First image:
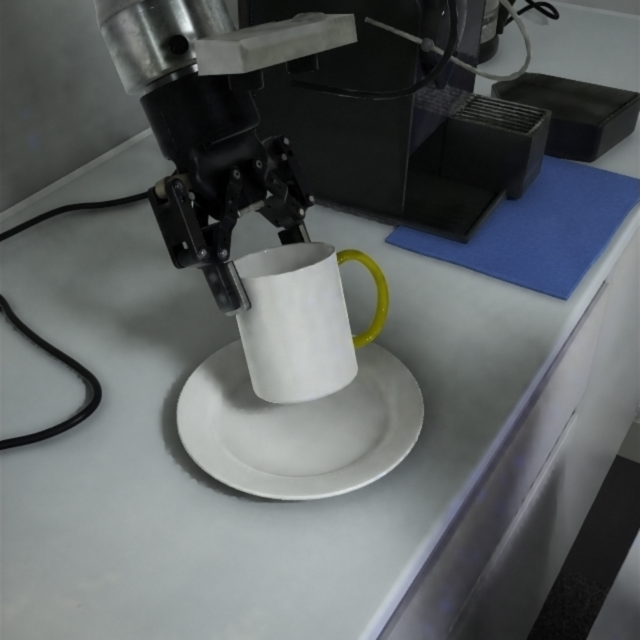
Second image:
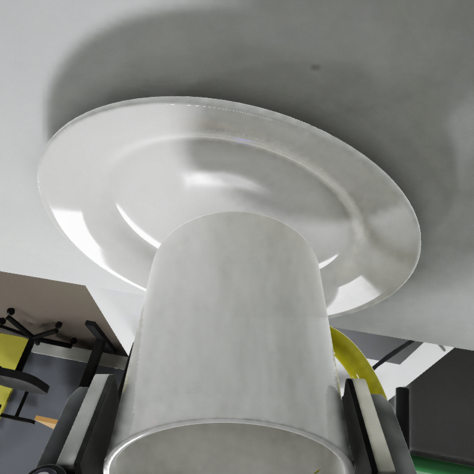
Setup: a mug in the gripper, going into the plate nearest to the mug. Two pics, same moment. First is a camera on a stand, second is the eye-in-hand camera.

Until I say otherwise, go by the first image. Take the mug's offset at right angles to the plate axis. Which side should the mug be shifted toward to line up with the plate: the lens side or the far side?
the lens side
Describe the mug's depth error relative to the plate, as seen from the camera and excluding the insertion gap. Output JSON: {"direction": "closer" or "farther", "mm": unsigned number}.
{"direction": "farther", "mm": 8.1}
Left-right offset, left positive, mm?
-5.2 mm
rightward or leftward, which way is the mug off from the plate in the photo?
rightward
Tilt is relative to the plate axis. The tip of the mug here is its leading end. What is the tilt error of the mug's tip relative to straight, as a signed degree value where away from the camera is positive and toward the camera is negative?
-18.8°
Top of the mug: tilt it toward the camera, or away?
Toward
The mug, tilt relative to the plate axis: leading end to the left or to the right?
right
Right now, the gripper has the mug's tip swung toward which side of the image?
Right
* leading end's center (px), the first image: (306, 381)
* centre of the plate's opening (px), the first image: (300, 402)
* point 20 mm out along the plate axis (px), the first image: (299, 383)
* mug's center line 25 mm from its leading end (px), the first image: (299, 351)
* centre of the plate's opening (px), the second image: (222, 246)
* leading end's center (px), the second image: (235, 274)
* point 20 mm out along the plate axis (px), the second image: (214, 280)
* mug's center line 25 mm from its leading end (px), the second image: (234, 313)
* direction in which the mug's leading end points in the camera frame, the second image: [0.02, -0.64, 0.77]
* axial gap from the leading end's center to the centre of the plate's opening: 14.7 mm
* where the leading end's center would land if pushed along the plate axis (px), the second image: (241, 248)
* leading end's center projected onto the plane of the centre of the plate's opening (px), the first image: (306, 395)
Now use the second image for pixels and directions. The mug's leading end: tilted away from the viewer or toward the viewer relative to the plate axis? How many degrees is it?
19.9 degrees away
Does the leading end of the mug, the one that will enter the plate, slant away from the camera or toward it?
away
